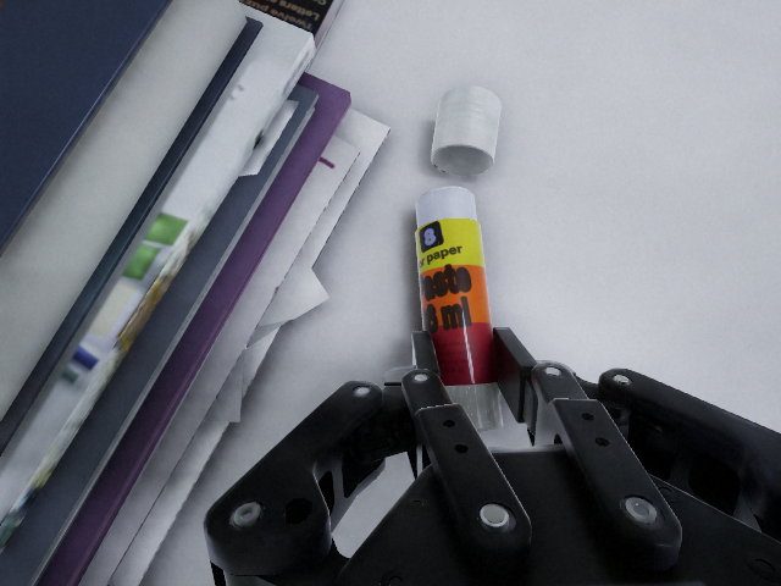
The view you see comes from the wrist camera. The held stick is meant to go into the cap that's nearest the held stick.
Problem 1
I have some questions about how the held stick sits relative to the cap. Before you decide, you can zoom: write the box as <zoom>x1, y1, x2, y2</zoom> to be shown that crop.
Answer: <zoom>310, 30, 700, 420</zoom>
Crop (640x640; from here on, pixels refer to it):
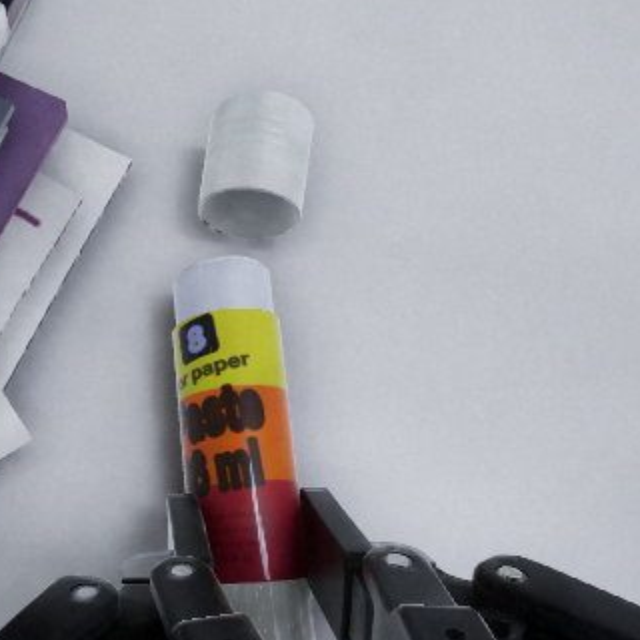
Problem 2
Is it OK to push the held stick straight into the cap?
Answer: Not yet. Swing the held stick's rear end 13° to the left, pivoting on its leading end. Move the held stick 6 mm to the right and 1 mm nearer to the camera. Then slide it straight in.
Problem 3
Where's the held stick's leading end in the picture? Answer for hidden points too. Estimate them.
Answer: (220, 274)
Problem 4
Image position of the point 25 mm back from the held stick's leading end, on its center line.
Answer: (228, 359)
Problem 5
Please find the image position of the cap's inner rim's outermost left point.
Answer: (200, 210)
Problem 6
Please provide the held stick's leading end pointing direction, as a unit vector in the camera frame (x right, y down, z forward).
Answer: [-0.06, -0.98, 0.20]
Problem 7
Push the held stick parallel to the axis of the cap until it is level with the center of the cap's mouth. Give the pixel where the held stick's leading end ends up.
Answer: (228, 215)
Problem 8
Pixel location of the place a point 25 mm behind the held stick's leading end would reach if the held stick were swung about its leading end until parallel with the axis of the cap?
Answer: (207, 359)
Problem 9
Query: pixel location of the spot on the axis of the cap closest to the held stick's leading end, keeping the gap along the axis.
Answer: (240, 275)
